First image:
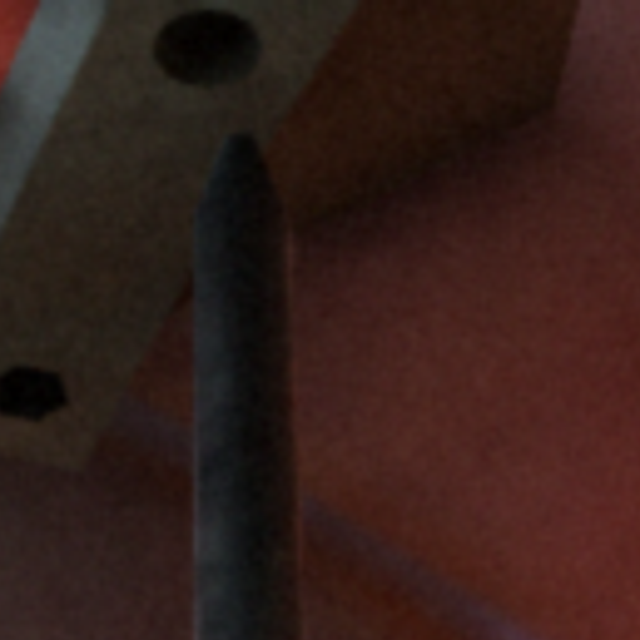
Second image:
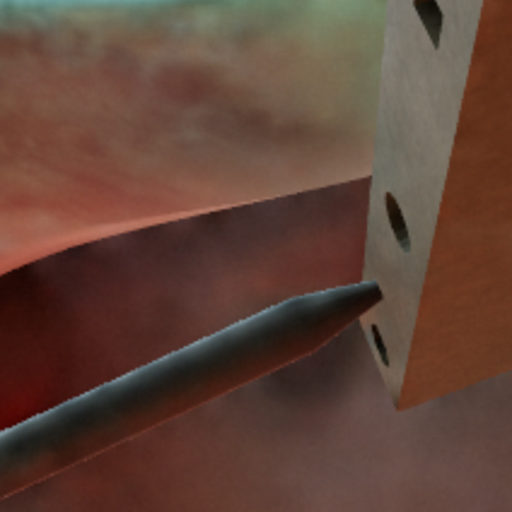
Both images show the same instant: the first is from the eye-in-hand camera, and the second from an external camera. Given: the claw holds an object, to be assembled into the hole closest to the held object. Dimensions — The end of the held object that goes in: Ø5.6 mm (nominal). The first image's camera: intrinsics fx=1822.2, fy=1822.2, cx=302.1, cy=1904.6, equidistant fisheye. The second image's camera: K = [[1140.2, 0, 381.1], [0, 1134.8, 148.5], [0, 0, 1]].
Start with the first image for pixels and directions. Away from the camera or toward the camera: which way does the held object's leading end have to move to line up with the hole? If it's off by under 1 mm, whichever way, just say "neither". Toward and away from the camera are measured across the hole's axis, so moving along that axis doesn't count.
toward
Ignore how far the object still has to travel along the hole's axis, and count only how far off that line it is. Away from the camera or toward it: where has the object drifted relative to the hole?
Away from it
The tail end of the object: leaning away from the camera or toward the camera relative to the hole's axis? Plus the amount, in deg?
away, 7.6°
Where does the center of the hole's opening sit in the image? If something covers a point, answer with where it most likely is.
(207, 49)
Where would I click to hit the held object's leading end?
(240, 143)
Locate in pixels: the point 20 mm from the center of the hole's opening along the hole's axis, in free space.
(202, 217)
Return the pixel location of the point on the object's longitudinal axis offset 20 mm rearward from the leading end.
(239, 355)
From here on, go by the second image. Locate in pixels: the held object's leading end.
(379, 289)
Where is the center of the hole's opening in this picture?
(397, 222)
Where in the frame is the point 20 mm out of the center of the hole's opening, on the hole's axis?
(193, 291)
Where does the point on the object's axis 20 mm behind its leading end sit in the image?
(185, 377)
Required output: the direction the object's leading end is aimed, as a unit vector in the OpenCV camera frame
[0.91, -0.40, 0.14]
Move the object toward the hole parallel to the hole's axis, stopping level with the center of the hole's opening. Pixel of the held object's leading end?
(410, 278)
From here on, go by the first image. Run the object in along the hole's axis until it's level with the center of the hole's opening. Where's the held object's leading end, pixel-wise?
(240, 118)
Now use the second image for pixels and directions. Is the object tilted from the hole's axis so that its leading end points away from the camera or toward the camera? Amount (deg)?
toward, 5.5°
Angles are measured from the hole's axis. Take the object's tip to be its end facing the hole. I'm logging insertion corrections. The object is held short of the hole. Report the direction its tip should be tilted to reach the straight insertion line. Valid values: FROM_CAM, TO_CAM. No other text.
FROM_CAM
